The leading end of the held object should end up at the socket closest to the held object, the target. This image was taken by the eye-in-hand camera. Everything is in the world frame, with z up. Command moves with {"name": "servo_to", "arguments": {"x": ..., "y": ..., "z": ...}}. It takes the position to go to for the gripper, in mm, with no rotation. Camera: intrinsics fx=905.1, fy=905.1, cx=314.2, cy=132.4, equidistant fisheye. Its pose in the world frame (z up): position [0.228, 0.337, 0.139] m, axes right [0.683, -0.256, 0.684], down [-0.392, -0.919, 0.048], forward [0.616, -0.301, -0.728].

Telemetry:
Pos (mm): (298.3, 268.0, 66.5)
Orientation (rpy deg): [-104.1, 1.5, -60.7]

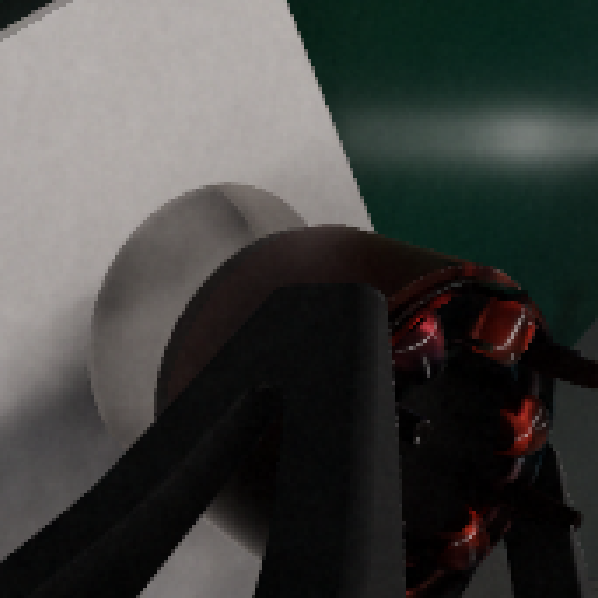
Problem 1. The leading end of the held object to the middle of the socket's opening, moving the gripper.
{"name": "servo_to", "arguments": {"x": 300.3, "y": 270.0, "z": 49.2}}
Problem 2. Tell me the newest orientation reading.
[-104.1, 1.5, -60.7]
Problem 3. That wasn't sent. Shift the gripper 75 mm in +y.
{"name": "servo_to", "arguments": {"x": 298.3, "y": 343.0, "z": 66.5}}
